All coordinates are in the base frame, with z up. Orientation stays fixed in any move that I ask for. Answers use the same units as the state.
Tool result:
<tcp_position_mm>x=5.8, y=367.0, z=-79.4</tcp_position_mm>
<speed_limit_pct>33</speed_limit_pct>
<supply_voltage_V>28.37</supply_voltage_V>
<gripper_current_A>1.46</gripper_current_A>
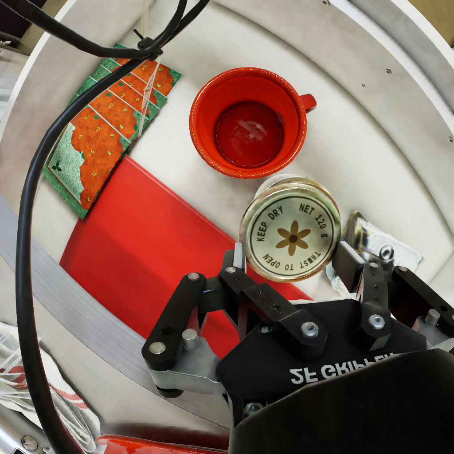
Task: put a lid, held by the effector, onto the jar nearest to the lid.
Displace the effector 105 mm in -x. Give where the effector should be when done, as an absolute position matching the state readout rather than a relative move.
x=-99.2, y=367.0, z=-79.4
